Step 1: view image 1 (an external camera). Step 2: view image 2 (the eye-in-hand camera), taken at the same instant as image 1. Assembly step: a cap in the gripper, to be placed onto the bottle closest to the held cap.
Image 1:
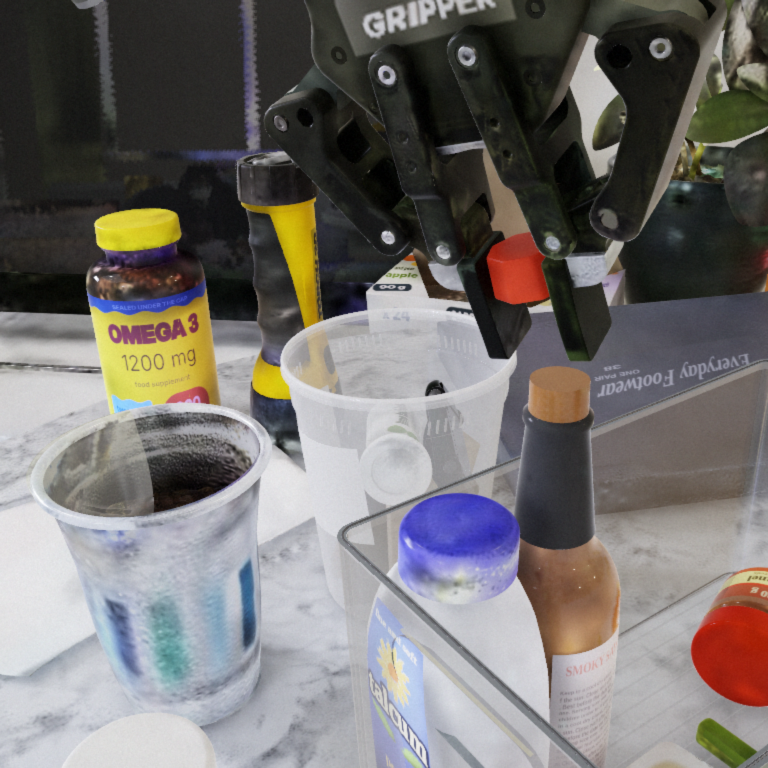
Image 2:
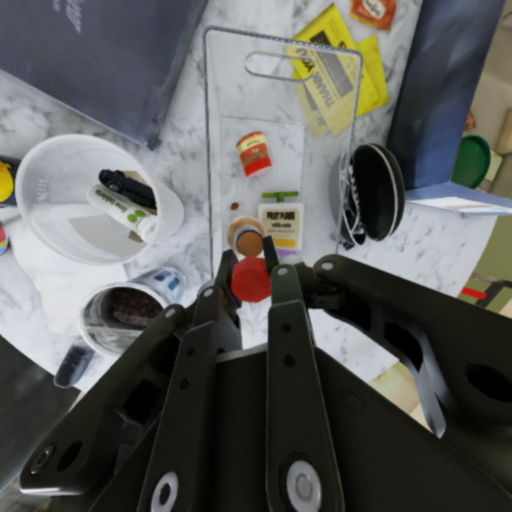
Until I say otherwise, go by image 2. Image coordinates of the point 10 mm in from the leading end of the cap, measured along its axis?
[252, 283]
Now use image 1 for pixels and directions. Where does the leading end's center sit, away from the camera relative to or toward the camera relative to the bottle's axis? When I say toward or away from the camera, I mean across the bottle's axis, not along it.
Toward
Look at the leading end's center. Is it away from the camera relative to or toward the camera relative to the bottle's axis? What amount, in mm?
6.5 mm toward
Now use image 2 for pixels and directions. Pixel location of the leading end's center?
[253, 273]
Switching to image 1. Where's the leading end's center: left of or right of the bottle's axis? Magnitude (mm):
9.9 mm left
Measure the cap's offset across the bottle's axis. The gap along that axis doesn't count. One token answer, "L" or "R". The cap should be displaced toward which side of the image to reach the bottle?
R
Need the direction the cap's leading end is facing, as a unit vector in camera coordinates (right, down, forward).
[0.30, 0.85, 0.43]
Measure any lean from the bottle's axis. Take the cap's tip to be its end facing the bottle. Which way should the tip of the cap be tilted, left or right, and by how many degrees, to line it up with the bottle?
Left, 15 degrees
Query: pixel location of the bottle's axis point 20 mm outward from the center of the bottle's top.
[562, 323]
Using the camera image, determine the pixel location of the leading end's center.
[533, 286]
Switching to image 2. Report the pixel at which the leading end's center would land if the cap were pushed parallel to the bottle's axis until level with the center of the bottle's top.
[248, 259]
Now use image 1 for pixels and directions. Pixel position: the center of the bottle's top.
[560, 378]
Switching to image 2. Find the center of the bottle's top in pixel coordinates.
[251, 245]
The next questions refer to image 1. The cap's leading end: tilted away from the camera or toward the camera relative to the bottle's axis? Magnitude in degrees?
4° away
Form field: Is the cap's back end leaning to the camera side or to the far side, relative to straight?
The back end leans 4° to the camera side.
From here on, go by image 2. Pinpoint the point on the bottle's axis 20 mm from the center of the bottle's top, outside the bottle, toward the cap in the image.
[254, 250]
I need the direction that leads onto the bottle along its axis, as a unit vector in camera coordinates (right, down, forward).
[-0.13, -0.22, 0.97]
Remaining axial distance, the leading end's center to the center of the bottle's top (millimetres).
34.6 mm
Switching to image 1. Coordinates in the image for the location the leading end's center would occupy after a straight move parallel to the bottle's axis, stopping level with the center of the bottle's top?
[529, 385]
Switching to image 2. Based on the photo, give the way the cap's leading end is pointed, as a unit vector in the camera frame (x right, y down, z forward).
[0.01, -0.44, 0.90]
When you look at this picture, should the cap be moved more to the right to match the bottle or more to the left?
right
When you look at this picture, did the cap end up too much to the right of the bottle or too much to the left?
left
